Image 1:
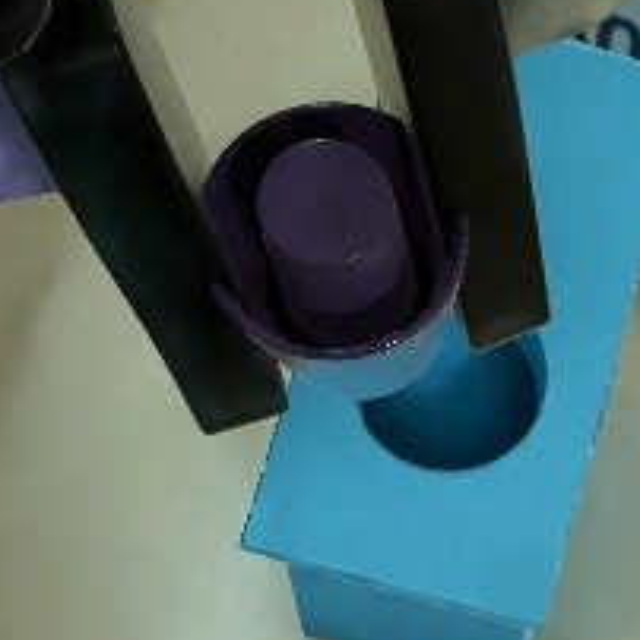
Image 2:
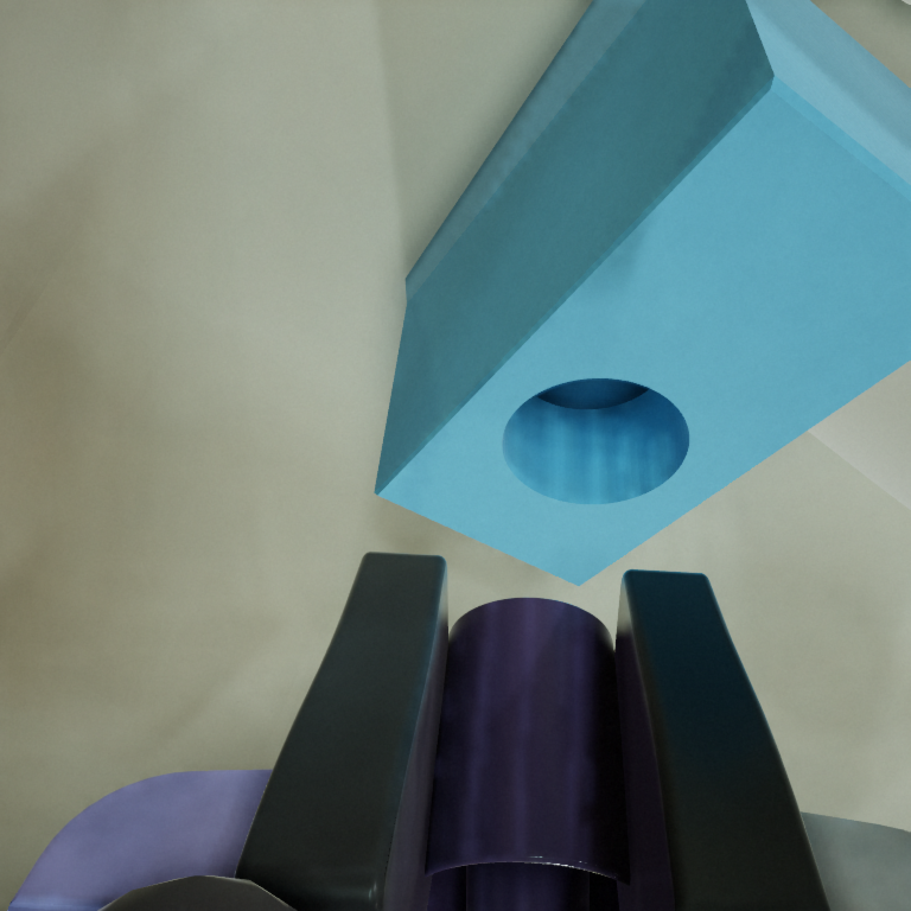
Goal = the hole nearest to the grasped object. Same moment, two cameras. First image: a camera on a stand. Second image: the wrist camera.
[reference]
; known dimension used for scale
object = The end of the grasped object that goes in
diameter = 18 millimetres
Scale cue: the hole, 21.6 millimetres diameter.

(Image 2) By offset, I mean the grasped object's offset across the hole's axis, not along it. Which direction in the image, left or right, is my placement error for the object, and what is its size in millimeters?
Left, 7.0 mm

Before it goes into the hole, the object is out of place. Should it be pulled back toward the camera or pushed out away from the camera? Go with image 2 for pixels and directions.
Pushed out

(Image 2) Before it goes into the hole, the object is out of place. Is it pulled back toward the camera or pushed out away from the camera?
Pulled back

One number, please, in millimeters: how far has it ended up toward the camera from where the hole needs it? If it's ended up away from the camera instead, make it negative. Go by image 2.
+2.9 mm

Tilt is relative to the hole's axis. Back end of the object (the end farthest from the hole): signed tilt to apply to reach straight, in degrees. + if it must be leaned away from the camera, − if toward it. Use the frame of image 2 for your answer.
2°
